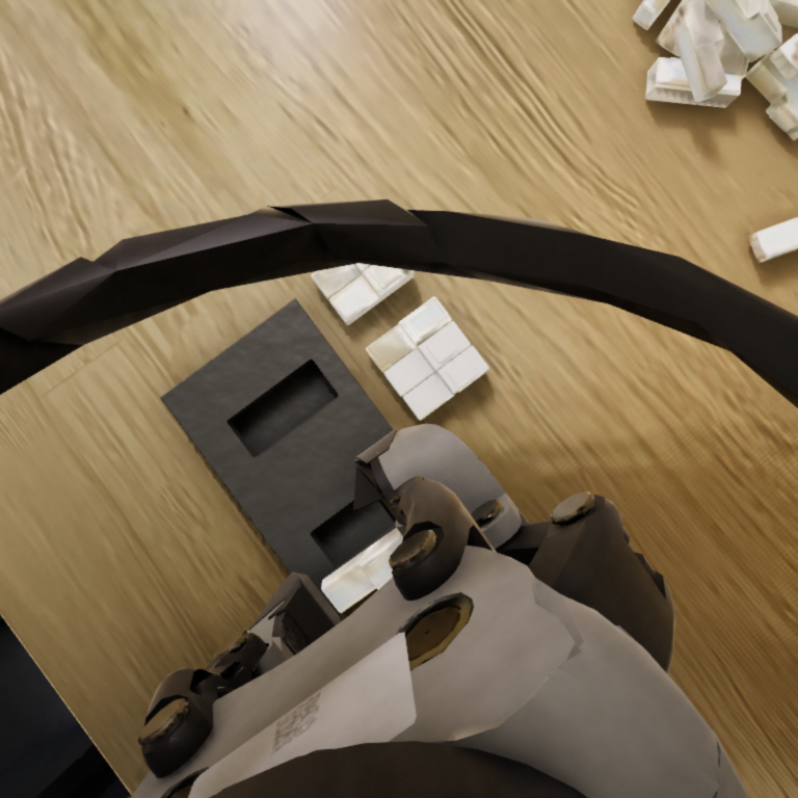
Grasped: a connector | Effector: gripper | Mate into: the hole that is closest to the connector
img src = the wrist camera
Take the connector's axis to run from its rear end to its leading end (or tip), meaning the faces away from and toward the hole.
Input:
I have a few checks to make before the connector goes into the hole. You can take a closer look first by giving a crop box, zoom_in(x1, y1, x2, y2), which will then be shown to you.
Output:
zoom_in(170, 410, 500, 740)
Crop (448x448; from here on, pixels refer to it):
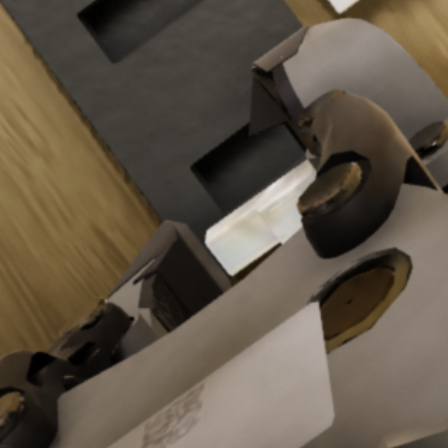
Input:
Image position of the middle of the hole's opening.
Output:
(265, 149)
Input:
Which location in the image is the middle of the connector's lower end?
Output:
(270, 210)
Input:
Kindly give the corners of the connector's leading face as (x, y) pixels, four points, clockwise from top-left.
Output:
(205, 230), (309, 157), (334, 191), (231, 264)
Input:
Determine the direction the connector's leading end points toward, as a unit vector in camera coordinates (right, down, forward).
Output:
[-0.07, -0.14, 0.99]
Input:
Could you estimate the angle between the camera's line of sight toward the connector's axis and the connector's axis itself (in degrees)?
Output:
22
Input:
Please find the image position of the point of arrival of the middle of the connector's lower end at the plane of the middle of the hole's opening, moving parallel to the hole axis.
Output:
(271, 205)
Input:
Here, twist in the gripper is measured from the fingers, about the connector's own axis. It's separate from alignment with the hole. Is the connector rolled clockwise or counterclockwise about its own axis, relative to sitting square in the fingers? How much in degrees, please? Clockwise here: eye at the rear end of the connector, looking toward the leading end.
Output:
1° clockwise
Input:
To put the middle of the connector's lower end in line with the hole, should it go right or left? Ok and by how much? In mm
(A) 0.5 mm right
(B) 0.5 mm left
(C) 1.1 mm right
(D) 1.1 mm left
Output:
D
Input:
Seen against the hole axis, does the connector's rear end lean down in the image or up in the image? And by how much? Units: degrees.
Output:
10° down
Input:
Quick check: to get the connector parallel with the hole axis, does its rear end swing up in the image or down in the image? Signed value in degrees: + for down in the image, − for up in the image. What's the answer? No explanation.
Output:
-10
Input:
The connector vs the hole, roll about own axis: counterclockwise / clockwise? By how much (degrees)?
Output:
1° clockwise
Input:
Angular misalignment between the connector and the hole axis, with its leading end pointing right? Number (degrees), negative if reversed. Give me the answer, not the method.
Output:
-3
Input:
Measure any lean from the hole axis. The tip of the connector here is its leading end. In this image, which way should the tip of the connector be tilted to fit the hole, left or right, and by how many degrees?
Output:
Right, 3 degrees
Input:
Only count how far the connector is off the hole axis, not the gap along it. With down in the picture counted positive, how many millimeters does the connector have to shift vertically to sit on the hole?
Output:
-11.5 mm
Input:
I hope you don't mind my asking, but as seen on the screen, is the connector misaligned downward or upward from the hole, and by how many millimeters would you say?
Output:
Downward, 11.5 mm
